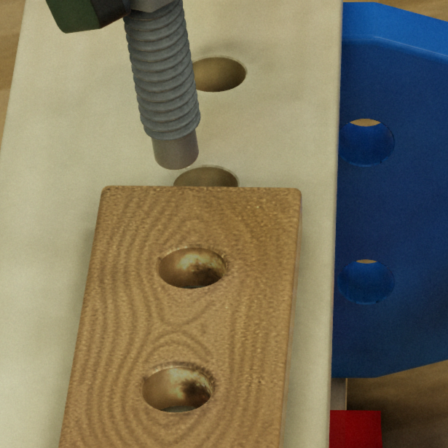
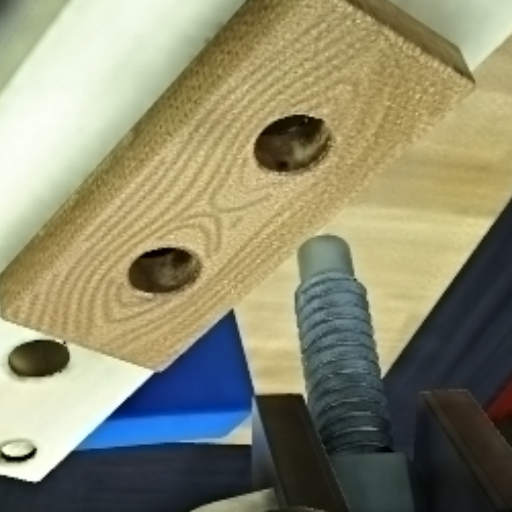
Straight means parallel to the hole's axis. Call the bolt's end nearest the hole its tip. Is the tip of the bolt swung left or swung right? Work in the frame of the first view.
It's swung right.
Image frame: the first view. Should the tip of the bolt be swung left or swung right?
It should be swung left.
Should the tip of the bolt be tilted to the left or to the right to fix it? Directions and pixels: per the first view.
The tip should be tilted to the left.
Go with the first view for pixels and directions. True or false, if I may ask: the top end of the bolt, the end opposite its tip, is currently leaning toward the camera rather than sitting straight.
True
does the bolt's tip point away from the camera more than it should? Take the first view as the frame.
yes
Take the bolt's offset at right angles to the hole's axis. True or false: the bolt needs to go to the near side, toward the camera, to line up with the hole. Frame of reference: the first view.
True
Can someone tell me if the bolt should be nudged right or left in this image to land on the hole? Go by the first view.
It should be nudged right.
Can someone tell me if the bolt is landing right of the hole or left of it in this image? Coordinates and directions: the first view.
It's landing left of it.
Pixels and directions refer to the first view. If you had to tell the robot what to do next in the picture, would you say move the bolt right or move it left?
I'd say move it right.
